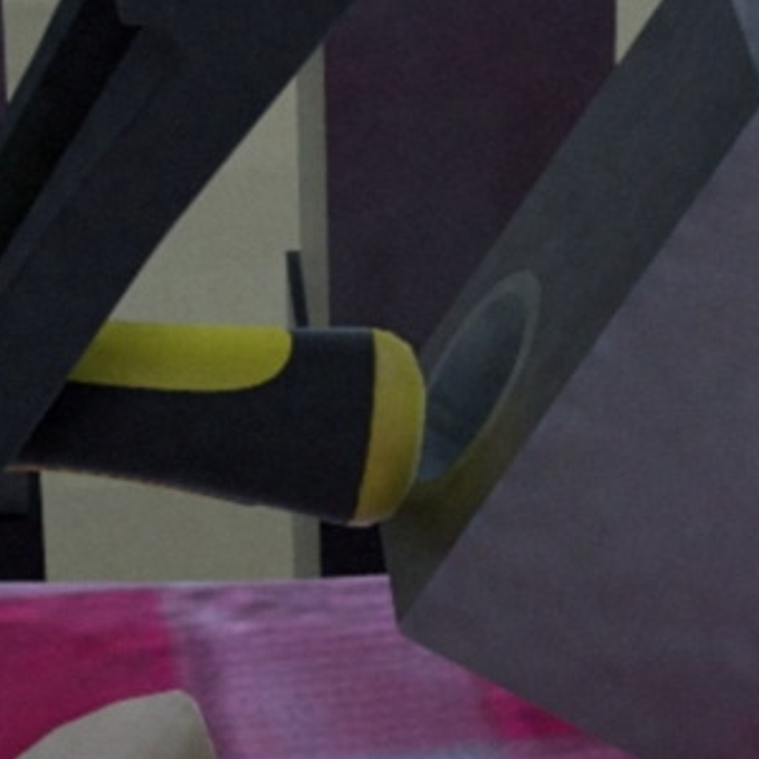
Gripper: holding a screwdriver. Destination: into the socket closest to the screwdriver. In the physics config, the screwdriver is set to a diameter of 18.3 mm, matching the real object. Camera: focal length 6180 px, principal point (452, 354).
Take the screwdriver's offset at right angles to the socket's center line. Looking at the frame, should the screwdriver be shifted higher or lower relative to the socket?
Higher

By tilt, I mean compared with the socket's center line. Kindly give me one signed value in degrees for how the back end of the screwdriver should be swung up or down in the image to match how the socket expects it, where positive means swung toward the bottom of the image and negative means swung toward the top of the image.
-21.5°

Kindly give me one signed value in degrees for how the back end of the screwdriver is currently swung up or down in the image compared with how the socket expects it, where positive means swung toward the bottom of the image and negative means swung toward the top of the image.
+21.5°

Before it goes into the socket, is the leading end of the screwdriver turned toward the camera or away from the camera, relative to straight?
toward
